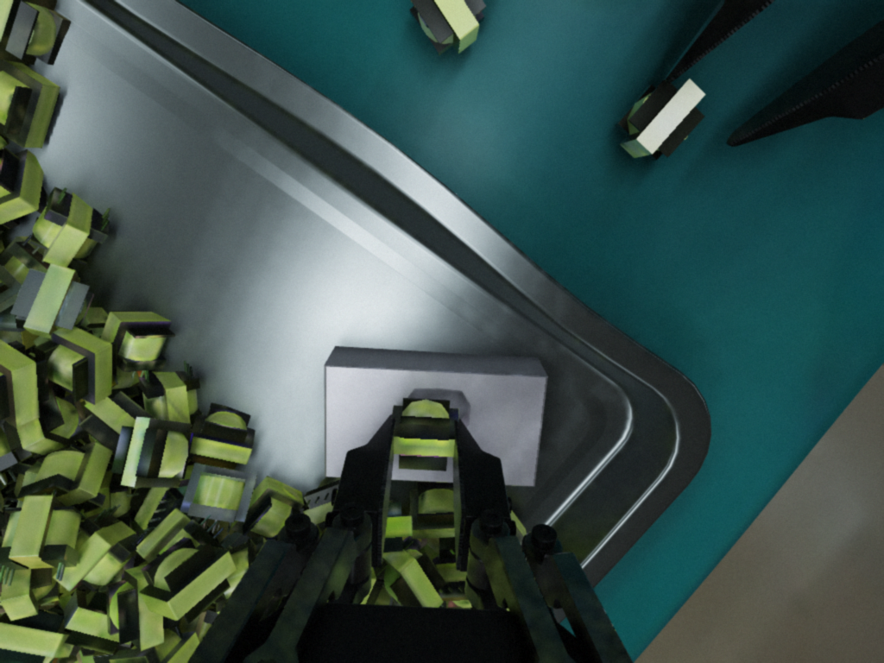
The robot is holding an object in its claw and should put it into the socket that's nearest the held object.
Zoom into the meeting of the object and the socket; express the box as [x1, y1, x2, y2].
[370, 340, 530, 500]
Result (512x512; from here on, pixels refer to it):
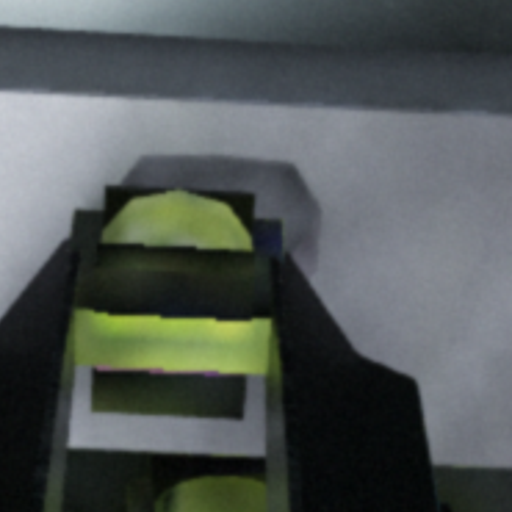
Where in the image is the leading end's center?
(177, 240)
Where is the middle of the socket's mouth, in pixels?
(212, 235)
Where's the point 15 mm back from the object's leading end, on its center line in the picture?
(172, 321)
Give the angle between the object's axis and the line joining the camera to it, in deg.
36°
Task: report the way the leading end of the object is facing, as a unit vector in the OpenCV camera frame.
[0.01, -0.45, 0.89]
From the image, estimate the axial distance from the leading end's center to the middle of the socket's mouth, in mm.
2.8 mm
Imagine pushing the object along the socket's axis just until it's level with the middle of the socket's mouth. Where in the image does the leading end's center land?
(177, 230)
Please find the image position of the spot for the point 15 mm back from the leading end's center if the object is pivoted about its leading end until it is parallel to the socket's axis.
(174, 300)
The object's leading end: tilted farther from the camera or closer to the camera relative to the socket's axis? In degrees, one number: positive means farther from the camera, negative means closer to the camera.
-10
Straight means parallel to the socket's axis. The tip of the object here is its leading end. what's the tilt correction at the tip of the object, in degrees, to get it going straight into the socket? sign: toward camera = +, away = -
-10°
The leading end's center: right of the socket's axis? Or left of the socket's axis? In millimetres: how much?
Left, 4.2 mm
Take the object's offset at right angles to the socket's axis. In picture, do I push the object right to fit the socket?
Yes
